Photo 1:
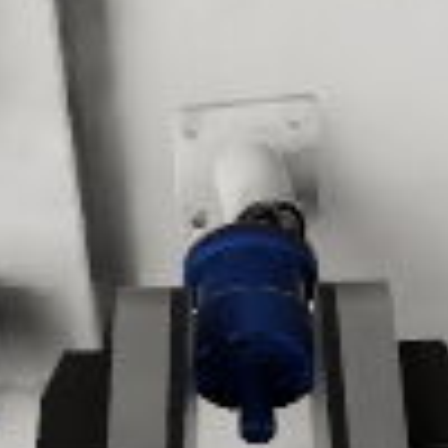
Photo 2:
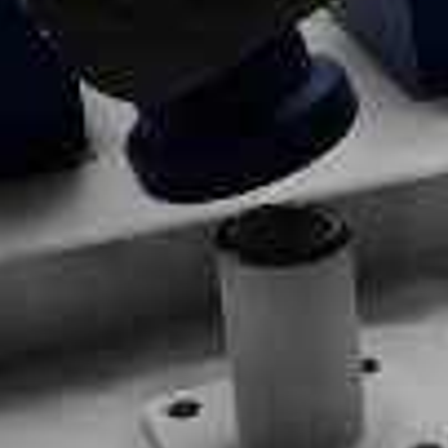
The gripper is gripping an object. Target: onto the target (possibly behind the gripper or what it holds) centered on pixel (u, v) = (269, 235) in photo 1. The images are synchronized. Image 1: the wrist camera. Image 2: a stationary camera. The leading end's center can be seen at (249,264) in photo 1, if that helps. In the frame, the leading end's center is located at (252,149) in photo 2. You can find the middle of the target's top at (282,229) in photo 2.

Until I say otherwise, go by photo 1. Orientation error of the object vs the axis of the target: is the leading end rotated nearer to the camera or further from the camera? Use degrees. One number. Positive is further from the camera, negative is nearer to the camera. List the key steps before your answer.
If it were straight, the object would be seen about 34° from end-on
It's seen about 48° from end-on
Its back end leans 48 - 34 = 14° further from the camera, so its leading end points nearer to the camera
So: -14
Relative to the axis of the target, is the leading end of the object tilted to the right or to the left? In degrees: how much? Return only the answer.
10° right
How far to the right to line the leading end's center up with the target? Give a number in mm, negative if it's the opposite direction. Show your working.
Leading end at (249,264), target at (269,235)
Gap along the axis ≈ 4.5 mm
Pushed straight on, it lands at (243,242)
Its miss has a component of 27.1 px to the left
Scale that way ≈ 9.09 px/mm
Offset = 27.1 / 9.09 = 3.0 mm
So: 3.0
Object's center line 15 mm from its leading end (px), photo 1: (255,377)
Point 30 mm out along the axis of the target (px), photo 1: (324,409)
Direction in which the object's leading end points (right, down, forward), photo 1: [-0.01, -0.78, 0.62]
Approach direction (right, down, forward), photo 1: [-0.12, -0.59, 0.80]
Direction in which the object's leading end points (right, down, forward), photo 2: [0.27, 0.85, 0.46]
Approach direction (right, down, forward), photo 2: [-0.02, 0.89, 0.46]
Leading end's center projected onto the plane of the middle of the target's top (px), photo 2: (259,212)
